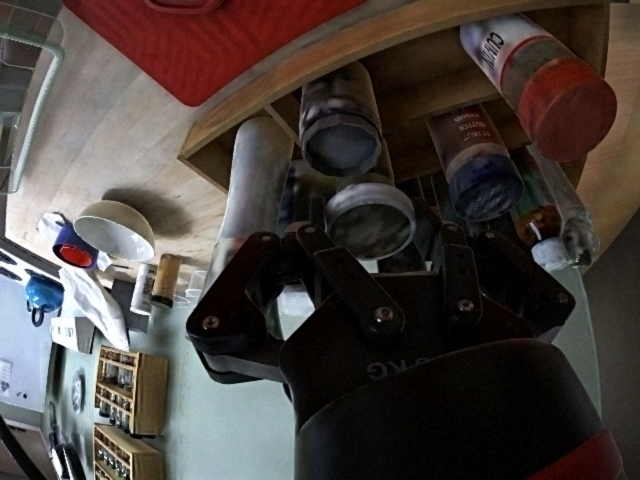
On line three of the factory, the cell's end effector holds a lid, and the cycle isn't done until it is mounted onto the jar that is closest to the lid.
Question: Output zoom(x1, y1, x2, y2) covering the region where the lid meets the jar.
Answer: zoom(260, 90, 440, 270)
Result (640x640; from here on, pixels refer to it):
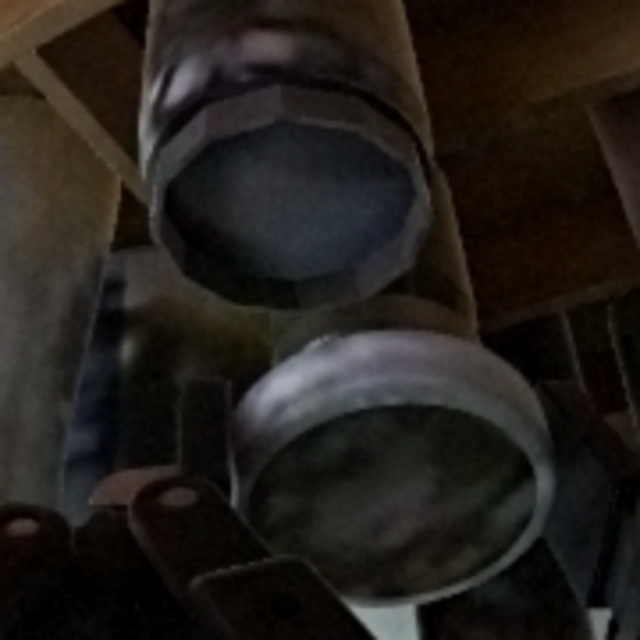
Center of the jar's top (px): (290,224)
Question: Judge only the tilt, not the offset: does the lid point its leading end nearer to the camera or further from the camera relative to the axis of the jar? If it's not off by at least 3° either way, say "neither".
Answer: Further
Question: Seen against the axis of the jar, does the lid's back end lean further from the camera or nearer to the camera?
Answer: Nearer
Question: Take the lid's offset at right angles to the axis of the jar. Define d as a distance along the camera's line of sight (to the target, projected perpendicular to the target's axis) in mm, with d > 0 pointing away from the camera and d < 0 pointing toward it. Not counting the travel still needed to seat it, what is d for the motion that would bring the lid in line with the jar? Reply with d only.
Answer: -19
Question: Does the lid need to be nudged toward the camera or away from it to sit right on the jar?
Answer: Toward it
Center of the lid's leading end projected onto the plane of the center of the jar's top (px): (366,290)
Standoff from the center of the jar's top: 37 mm
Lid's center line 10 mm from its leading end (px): (391,502)
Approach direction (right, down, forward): [0.01, -0.88, 0.48]
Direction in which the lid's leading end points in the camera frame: [0.01, -0.77, 0.64]
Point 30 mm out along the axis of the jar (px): (298,360)
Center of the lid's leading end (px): (384,456)
